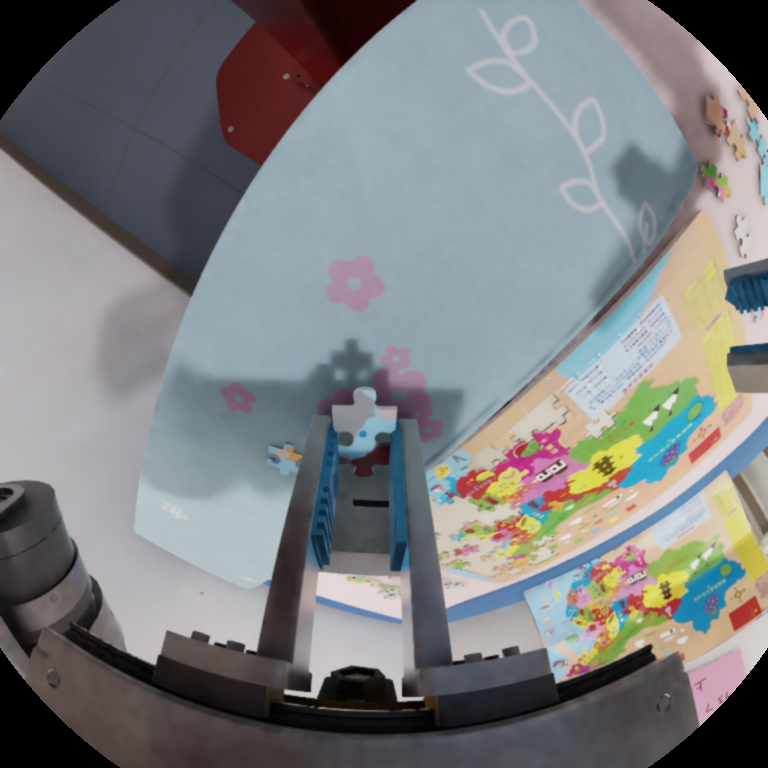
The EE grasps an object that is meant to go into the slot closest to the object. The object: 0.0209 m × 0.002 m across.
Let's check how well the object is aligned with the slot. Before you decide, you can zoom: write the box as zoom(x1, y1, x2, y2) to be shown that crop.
zoom(260, 350, 440, 530)
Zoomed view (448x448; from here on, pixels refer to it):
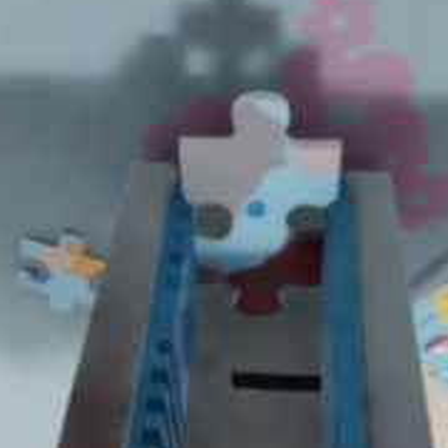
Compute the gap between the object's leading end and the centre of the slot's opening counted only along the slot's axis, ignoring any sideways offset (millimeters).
22.3
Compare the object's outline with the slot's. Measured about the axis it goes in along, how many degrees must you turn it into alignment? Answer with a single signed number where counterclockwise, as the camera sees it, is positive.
-3 degrees
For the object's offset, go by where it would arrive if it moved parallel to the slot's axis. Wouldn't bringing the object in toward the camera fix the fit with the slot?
No
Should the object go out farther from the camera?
Yes
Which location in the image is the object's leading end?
(258, 313)
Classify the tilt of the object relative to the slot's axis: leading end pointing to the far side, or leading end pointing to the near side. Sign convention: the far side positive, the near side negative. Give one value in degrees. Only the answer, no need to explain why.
-1
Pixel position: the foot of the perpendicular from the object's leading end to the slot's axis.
(297, 306)
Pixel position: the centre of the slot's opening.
(293, 382)
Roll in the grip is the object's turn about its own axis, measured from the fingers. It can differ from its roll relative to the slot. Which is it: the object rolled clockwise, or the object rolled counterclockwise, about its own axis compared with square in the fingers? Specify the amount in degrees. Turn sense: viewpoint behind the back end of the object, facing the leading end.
2° counterclockwise
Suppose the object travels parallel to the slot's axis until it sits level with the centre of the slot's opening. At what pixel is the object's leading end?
(258, 389)
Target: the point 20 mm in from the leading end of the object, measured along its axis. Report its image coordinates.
(259, 223)
